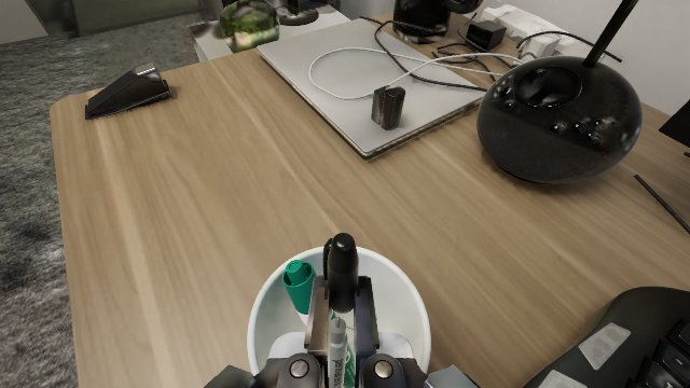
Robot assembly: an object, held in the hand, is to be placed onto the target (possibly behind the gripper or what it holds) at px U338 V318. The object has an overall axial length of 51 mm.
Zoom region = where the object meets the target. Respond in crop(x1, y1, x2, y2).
crop(270, 240, 380, 350)
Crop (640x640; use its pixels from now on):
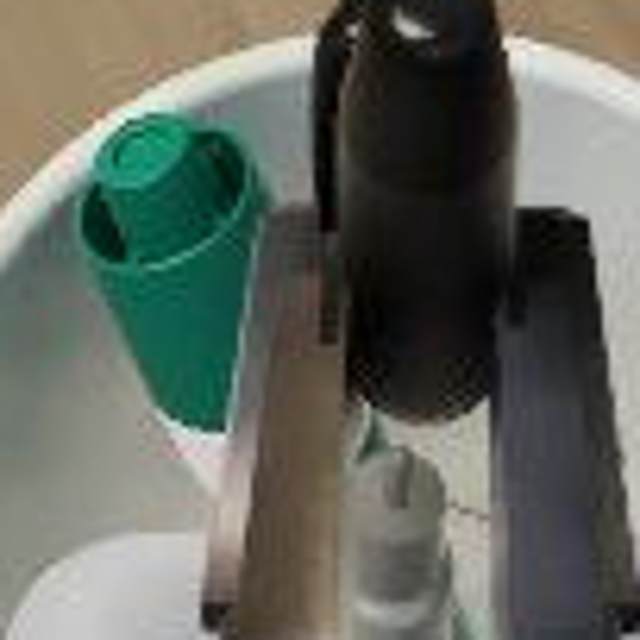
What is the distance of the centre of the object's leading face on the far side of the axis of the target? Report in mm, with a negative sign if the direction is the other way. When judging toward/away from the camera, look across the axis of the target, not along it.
0.3
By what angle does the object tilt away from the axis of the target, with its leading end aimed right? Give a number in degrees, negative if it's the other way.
1
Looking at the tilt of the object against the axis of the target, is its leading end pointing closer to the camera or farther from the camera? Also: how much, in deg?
0 degrees
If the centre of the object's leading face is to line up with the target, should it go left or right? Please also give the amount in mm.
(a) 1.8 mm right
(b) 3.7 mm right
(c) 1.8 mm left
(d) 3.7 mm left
c
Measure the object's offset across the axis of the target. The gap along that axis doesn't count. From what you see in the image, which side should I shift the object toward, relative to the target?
The left
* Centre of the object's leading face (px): (424, 343)
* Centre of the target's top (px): (398, 455)
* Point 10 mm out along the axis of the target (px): (399, 416)
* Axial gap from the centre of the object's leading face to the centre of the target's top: 25.9 mm
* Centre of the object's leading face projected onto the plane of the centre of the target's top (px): (419, 452)
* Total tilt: 1 degree
